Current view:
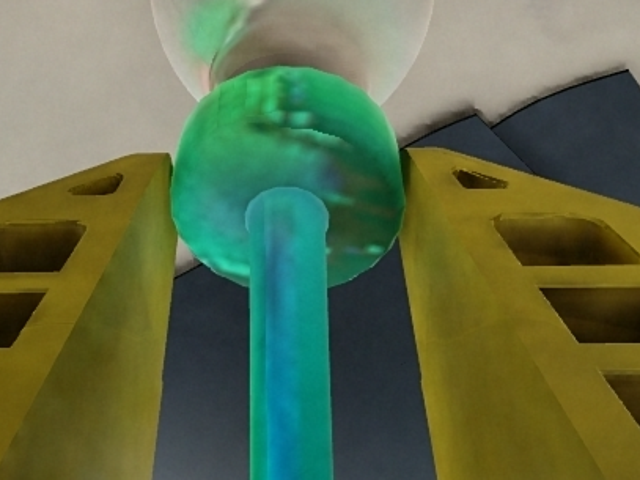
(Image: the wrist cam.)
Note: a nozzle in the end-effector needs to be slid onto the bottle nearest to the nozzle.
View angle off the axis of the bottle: 37°
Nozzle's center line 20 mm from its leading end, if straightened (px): (284, 263)
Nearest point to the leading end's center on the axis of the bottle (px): (287, 165)

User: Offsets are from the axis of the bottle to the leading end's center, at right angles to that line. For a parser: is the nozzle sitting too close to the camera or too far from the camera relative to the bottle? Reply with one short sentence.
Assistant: It is too close to the camera.

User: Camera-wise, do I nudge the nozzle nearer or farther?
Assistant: farther
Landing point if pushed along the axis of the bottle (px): (288, 108)
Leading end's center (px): (287, 156)
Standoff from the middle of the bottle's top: 12.0 mm
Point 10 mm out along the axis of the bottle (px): (287, 156)
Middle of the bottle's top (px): (288, 116)

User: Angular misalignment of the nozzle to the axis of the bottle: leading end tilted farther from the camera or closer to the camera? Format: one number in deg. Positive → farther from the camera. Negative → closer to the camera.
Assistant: 1

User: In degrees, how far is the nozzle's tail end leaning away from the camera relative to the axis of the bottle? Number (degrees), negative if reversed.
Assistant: -1
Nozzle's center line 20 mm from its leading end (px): (286, 260)
